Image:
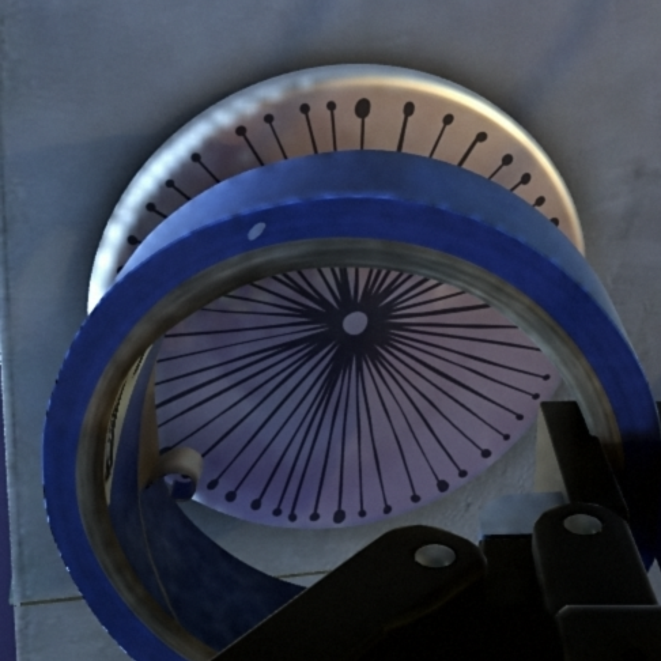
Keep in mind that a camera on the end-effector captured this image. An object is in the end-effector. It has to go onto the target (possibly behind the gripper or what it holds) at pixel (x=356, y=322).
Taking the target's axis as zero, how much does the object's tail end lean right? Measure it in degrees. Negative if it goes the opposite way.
-13

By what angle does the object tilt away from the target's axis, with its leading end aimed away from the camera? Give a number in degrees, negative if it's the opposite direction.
8

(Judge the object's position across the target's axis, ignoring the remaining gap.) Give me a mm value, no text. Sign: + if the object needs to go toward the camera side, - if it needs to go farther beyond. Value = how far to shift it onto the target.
-2.3

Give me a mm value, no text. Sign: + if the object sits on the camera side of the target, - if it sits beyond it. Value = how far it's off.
2.3

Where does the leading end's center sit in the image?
(363, 416)

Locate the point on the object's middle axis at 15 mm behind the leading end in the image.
(359, 463)

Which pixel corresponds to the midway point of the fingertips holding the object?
(611, 454)

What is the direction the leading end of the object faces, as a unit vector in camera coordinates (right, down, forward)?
[-0.02, -0.34, 0.94]

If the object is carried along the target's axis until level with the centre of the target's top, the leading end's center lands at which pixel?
(326, 325)

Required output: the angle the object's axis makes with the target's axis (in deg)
15
